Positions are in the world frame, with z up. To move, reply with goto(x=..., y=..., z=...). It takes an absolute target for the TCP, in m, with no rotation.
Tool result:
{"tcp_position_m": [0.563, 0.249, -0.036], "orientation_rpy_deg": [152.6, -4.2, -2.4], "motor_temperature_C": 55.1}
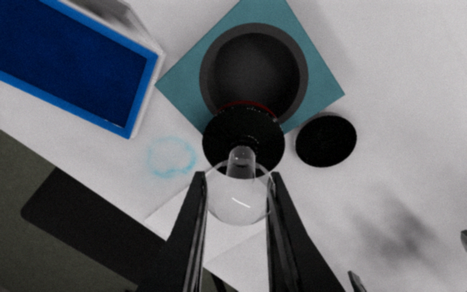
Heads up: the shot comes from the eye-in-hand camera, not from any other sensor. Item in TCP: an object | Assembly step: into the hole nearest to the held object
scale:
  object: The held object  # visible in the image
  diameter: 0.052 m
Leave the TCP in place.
goto(x=0.563, y=0.249, z=-0.036)
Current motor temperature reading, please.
55.1 C
